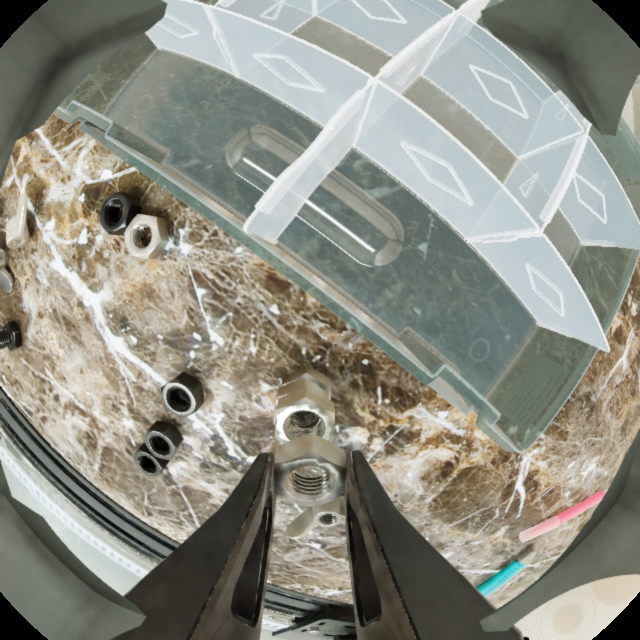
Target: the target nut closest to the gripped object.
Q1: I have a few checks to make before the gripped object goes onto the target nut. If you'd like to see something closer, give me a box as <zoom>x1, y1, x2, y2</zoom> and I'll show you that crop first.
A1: <zoom>250, 370, 380, 500</zoom>
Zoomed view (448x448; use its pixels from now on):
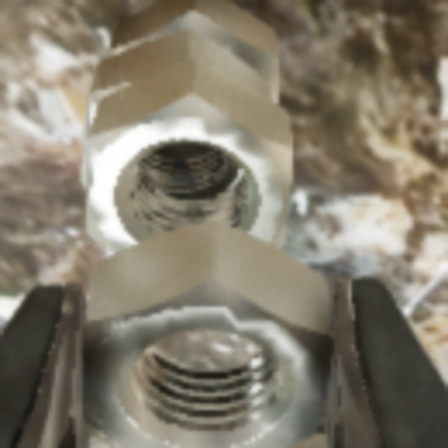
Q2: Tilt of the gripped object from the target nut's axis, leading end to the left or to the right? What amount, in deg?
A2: 0 deg
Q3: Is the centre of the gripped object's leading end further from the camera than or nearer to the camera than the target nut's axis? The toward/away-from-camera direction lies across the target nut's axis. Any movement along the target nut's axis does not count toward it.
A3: further
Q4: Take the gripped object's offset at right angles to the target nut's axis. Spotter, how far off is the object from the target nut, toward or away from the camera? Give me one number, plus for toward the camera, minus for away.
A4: -5.8 mm
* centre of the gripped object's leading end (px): [206, 314]
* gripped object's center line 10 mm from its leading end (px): [204, 376]
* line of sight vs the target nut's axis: 33 deg
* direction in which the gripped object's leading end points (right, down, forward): [-0.02, -0.20, 0.98]
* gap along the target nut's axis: 13.8 mm
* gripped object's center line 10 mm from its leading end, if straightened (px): [204, 375]
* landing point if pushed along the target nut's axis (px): [208, 242]
